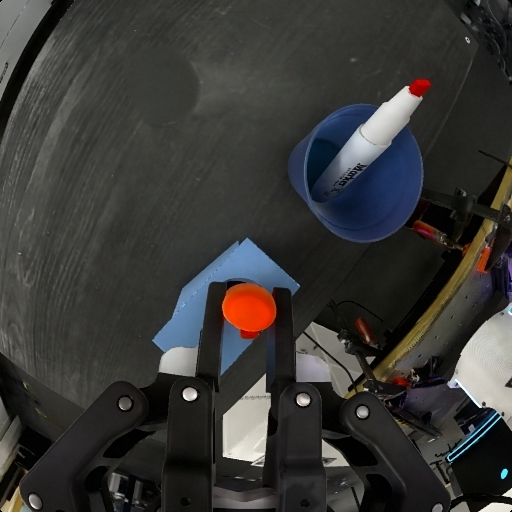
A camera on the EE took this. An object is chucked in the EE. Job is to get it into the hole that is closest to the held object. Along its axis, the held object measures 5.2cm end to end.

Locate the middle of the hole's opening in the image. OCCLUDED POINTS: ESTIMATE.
(239, 299)

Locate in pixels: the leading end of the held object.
(245, 301)

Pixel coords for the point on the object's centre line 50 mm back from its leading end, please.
(251, 314)

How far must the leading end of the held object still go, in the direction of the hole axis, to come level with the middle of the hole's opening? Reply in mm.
Can't tell exactly from nearly end-on: roughly 0 to 10 mm. A side view would settle it.

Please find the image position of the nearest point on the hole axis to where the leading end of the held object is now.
(239, 299)

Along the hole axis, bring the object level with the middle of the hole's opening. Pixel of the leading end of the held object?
(245, 301)

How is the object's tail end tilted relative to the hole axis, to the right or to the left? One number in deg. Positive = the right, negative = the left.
-5

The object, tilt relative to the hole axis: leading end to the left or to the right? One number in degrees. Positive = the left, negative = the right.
-5

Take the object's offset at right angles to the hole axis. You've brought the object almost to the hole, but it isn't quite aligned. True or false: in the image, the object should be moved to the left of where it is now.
True

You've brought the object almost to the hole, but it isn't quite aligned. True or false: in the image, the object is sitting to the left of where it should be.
False

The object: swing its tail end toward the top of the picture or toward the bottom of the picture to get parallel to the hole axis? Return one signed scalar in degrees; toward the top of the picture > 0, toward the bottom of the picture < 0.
3
